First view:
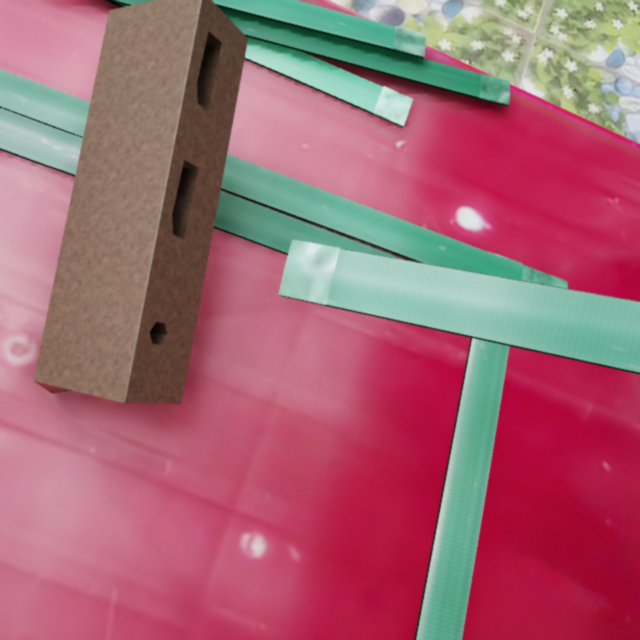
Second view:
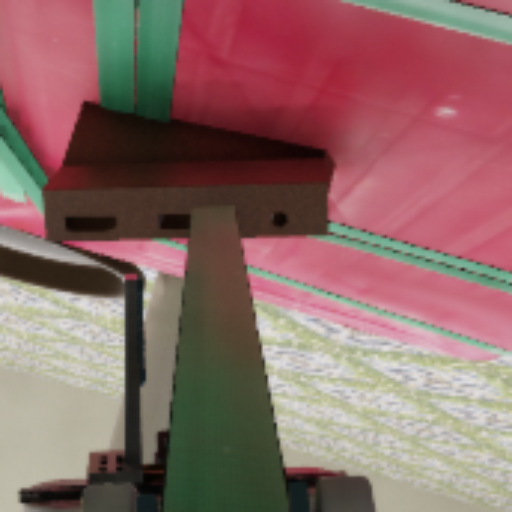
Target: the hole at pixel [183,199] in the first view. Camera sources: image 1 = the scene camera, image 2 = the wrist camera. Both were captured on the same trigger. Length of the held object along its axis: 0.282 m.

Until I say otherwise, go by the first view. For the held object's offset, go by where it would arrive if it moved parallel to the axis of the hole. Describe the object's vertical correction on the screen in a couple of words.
Move it up

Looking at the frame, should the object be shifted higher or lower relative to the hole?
Higher

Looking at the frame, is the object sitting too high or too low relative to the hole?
Too low

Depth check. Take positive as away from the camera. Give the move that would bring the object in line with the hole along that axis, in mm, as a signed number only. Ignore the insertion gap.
-9.7

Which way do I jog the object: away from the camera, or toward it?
toward

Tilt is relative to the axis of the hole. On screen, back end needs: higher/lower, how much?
Higher, 7°

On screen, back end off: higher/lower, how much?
Lower, 7°

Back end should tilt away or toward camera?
toward

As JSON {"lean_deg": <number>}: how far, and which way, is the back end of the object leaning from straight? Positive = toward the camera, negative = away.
{"lean_deg": -7}
